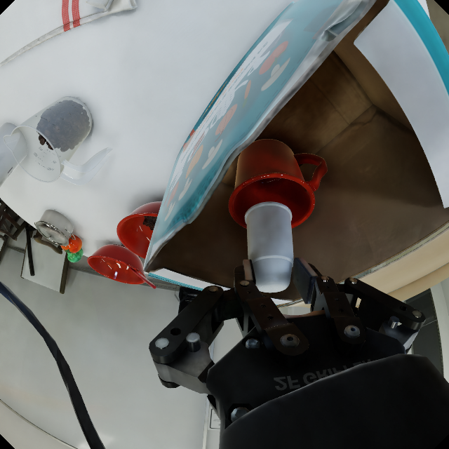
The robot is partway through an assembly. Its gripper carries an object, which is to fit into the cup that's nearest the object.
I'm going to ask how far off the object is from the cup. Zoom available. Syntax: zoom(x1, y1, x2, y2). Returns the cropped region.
zoom(180, 160, 380, 360)
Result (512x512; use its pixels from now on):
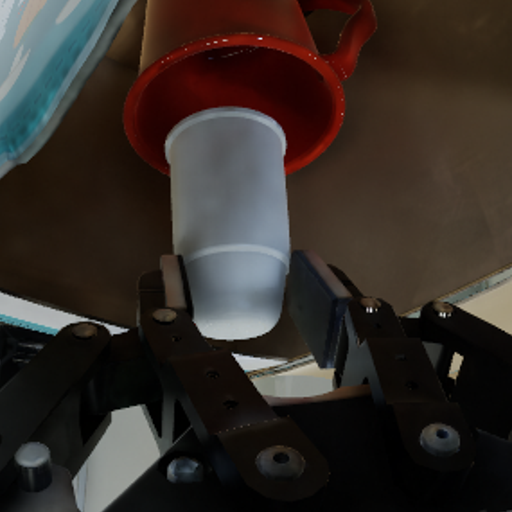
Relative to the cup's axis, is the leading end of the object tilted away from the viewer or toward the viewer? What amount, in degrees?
1 deg toward
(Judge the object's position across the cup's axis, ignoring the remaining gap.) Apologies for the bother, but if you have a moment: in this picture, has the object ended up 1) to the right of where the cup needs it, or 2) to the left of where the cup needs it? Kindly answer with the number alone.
2
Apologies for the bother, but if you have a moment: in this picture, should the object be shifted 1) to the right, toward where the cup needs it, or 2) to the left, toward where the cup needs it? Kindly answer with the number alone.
1
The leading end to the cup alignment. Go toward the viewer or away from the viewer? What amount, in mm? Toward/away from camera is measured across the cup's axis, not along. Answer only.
6.0 mm away
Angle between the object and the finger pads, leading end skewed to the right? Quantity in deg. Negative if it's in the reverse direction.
4
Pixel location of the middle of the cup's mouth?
(235, 124)
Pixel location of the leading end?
(225, 144)
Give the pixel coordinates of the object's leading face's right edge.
(285, 139)
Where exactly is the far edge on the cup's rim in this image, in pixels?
(240, 182)
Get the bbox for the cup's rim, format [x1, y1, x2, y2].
[133, 46, 336, 183]
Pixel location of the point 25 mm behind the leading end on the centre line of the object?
(228, 201)
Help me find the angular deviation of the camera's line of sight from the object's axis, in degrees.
53
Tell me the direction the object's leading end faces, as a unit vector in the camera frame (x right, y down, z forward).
[0.07, -0.82, 0.58]
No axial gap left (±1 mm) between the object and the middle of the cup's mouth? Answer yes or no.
no
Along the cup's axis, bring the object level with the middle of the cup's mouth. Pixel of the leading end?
(222, 115)
